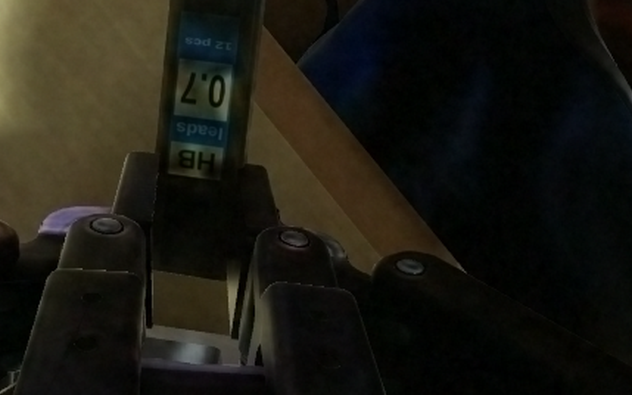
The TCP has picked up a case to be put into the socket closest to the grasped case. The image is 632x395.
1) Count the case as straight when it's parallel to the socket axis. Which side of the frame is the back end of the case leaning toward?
Left

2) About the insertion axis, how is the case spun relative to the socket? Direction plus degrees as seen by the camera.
CW 13.0°

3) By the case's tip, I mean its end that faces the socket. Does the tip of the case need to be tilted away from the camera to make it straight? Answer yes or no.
no

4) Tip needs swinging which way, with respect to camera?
Toward the camera.

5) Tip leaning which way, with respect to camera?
Away from the camera.

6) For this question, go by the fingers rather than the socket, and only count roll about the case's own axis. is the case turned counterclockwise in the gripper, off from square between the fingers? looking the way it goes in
no

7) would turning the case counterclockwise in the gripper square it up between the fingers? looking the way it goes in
yes
